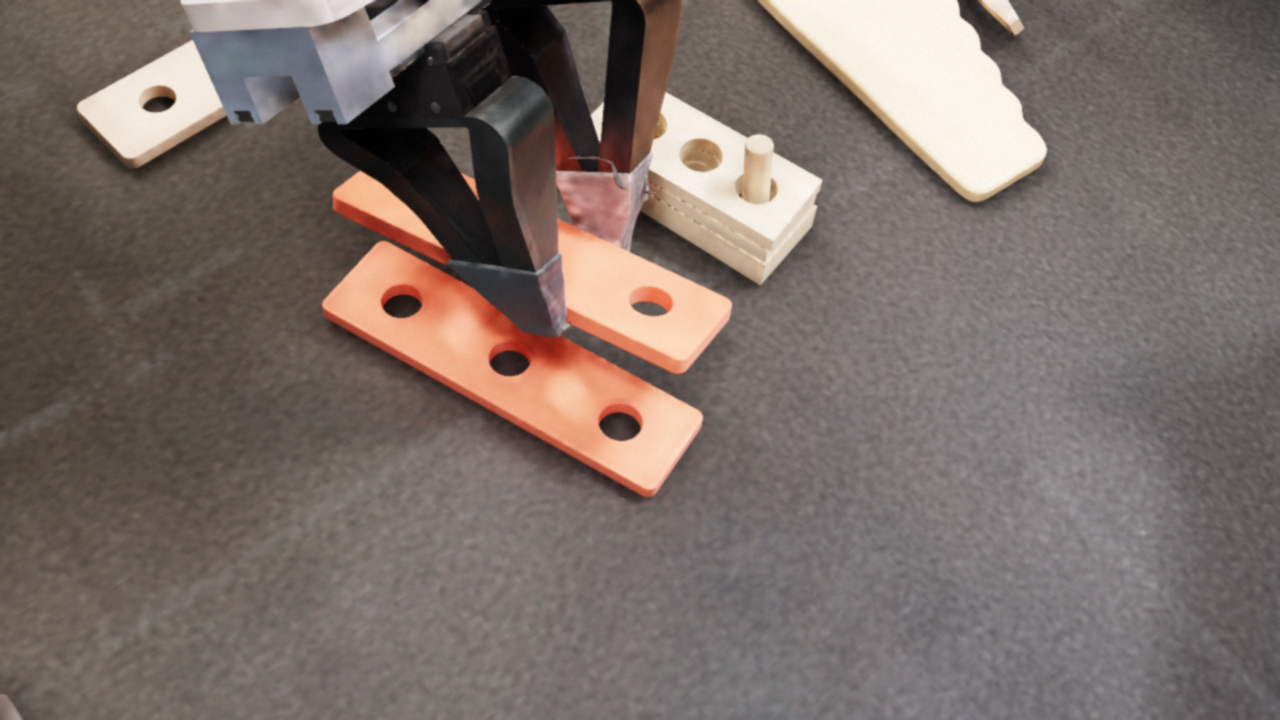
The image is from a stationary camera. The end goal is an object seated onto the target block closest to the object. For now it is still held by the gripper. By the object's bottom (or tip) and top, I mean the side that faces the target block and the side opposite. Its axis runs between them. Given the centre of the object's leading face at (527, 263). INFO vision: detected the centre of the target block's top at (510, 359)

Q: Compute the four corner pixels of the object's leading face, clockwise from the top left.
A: (328, 210), (396, 158), (732, 317), (677, 382)
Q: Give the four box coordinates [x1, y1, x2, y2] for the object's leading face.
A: [328, 158, 732, 382]
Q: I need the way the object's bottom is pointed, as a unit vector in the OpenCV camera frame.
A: [-0.13, 0.72, 0.69]
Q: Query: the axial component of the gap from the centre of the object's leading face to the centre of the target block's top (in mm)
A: 27 mm
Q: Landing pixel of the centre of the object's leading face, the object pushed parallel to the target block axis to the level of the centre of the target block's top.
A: (526, 320)
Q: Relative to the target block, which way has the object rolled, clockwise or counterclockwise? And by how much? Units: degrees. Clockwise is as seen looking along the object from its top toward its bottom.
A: 0 deg
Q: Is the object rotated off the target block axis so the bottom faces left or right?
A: left
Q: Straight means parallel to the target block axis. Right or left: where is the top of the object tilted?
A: right
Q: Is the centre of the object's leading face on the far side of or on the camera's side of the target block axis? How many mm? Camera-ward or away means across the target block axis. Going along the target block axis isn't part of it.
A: far side, 13 mm
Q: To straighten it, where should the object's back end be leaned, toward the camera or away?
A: It should be leaned toward the camera.
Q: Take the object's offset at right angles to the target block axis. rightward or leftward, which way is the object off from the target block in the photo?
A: rightward
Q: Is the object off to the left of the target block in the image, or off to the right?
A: It's off to the right.
